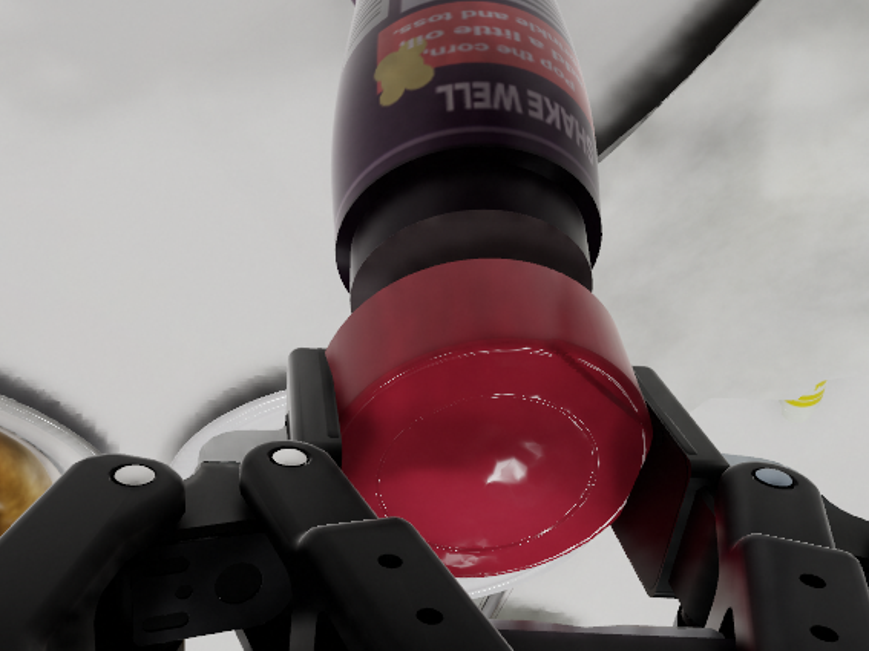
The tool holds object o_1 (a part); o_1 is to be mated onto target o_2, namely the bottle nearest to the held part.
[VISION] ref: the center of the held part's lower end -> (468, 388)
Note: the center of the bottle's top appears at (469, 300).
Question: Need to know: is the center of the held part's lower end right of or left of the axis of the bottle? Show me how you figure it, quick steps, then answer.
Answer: Leading end at (468, 388), bottle at (469, 300)
Gap along the axis ≈ 21.2 mm
Pushed straight on, it lands at (462, 290)
Its miss has a component of 6.8 px left
Scale that way ≈ 5.81 px/mm
Offset = 6.8 / 5.81 = 1.2 mm
=> Left
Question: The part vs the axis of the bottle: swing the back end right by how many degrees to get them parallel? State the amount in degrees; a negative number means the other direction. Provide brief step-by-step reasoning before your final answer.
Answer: Leading end at (468, 388)
20 mm back along its center line: (484, 474)
If it were straight, that would be at (474, 492)
The difference has a component of 11.6 px right
At about 6.7 px/mm, that's 11.6 / 6.7 = 1.7 mm
Its back end leans asin(1.7 / 20) = 5° that way, so its leading end points left
=> -5
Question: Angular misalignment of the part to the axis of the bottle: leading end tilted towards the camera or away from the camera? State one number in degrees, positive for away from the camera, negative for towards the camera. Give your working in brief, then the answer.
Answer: Leading end at (468, 388)
20 mm back along its center line: (484, 474)
If it were straight, that would be at (474, 492)
The difference has a component of 14.7 px towards the camera
At about 3.48 px/mm, that's 14.7 / 3.48 = 4.2 mm
Its back end leans asin(4.2 / 20) = 12° that way, so its leading end points away from the camera
=> +12
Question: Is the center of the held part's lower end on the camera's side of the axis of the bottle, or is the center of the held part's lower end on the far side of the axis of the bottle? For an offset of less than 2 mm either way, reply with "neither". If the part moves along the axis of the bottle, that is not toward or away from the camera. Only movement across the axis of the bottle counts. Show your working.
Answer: Leading end at (468, 388), bottle at (469, 300)
Gap along the axis ≈ 21.2 mm
Pushed straight on, it lands at (462, 290)
Its miss has a component of 11.2 px towards the camera
Scale that way ≈ 3.91 px/mm
Offset = 11.2 / 3.91 = 2.9 mm
=> Camera's side
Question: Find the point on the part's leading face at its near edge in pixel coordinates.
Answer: (456, 259)
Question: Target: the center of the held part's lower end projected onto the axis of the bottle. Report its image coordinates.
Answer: (475, 398)
